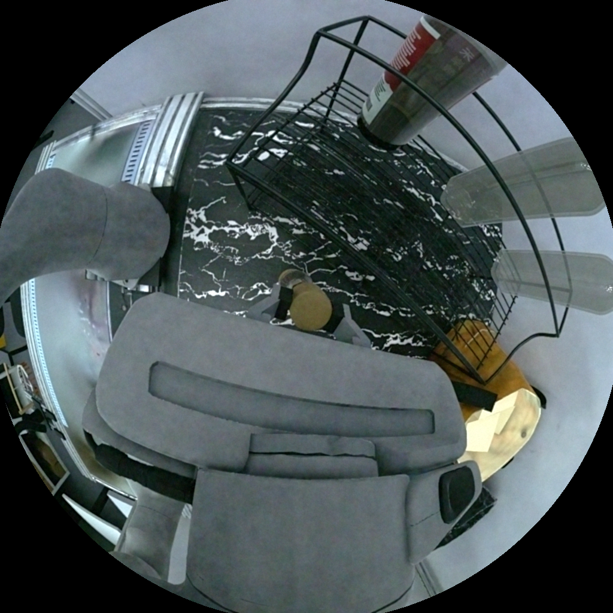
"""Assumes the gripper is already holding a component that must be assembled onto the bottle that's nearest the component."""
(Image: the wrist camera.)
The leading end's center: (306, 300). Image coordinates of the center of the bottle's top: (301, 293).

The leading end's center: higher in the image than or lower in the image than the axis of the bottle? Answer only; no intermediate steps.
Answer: lower
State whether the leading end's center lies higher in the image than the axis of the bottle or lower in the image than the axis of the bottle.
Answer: lower
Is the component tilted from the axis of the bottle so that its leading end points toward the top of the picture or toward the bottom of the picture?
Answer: up
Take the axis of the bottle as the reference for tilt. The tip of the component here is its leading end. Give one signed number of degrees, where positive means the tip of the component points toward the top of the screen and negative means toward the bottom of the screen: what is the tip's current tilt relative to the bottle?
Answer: 7
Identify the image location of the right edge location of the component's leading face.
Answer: (324, 300)
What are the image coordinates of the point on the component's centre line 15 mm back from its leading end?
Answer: (309, 306)
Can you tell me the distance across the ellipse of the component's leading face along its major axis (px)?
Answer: 38
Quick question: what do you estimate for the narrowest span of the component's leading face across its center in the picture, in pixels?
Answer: 36
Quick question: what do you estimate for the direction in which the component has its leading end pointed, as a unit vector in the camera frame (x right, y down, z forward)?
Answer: [-0.13, -0.30, 0.95]
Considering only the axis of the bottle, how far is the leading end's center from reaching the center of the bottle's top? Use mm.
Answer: Hard to tell when looking along the axis: about 9 to 30 mm. A look from the side would settle it.
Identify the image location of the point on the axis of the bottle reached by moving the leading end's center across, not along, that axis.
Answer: (304, 297)
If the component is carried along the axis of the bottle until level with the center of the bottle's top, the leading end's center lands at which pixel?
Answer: (302, 296)
